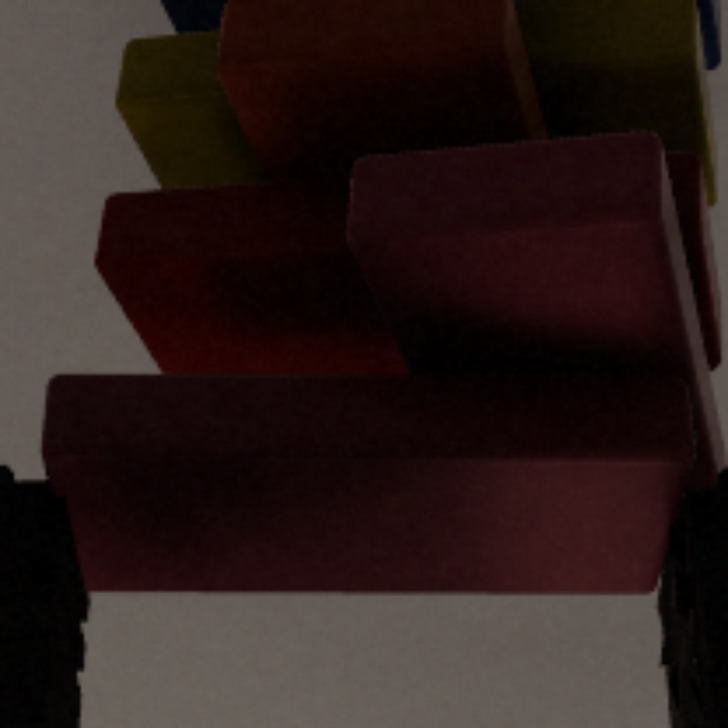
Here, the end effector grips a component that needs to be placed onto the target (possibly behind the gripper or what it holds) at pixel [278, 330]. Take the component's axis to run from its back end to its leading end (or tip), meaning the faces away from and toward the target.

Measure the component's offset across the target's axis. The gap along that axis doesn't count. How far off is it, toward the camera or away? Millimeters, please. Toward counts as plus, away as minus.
+1.4 mm

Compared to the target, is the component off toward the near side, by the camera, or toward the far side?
Toward the near side, 1.4 mm.

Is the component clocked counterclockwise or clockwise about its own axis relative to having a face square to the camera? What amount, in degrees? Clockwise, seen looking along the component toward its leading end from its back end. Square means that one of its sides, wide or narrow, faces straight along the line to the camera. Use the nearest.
clockwise, 1 degree

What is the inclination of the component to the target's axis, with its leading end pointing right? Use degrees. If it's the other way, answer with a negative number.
-4

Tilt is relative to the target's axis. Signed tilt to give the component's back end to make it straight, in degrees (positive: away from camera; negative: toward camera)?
+5°

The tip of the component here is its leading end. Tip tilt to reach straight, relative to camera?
5° toward the camera.

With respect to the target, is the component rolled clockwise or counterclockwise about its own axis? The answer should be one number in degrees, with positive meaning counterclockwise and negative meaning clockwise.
-14

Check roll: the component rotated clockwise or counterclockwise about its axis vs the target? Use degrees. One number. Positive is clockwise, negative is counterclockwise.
14

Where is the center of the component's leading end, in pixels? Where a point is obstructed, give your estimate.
(366, 447)

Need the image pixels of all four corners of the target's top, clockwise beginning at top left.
(84, 265), (402, 245), (456, 389), (171, 402)

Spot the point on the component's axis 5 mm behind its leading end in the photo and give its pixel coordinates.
(366, 508)

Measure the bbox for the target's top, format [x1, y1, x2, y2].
[84, 245, 456, 402]

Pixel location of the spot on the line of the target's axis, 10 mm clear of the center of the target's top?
(264, 449)

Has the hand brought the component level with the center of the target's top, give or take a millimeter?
no

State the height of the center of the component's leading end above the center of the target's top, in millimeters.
9.7 mm

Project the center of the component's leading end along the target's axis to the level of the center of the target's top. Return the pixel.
(376, 330)

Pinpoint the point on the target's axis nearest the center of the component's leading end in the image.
(265, 446)

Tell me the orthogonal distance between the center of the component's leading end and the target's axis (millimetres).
7.3 mm
